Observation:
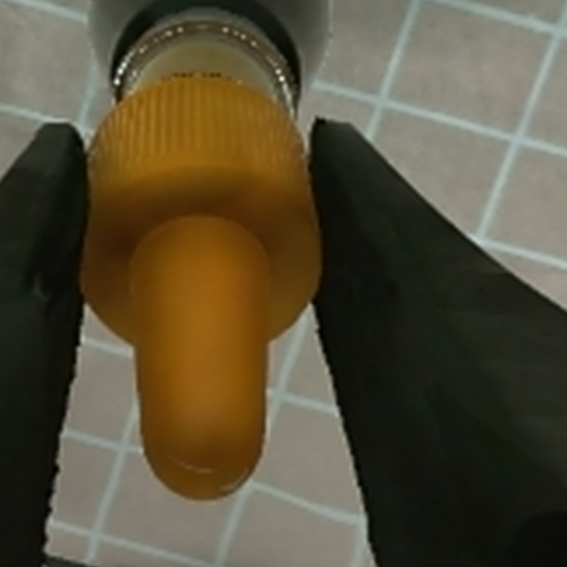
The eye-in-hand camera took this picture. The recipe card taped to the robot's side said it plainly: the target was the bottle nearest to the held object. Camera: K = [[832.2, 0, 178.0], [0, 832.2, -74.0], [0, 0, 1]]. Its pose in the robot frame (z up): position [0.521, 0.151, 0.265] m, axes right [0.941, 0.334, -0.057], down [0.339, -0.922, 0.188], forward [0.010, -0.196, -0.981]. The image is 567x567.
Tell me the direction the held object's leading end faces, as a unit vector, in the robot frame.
[-0.11, 0.12, -0.99]
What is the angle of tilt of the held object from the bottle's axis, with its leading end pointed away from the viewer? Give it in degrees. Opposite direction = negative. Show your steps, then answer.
If it were straight, the held object would be seen about 27° from end-on
It's seen about 36° from end-on
Its back end leans 36 - 27 = 9° away from the viewer, so its leading end points toward the viewer
So: -9
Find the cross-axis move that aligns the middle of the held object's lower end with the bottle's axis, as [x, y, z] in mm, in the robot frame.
[0.1, 0.2, 0.0]
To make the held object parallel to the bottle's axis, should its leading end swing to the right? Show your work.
Leading end at [196, 171]
30 mm back along its center line: [203, 341]
If it were straight, that would be at [186, 306]
The difference has a component of 19.4 px to the right
At about 9.42 px/mm, that's 19.4 / 9.42 = 2.1 mm
Its back end leans asin(2.1 / 30) = 4° that way, so its leading end points to the left
So: Yes
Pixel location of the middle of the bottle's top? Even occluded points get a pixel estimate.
[199, 154]
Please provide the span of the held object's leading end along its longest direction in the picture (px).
221 px
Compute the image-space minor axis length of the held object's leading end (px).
187 px
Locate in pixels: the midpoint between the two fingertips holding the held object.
[197, 178]
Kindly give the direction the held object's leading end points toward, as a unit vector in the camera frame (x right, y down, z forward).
[0.00, -0.33, 0.94]
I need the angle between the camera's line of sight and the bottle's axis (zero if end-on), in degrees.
26°
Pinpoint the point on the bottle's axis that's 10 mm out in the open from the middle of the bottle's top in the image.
[196, 188]
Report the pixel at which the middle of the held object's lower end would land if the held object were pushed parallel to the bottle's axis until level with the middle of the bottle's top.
[198, 155]
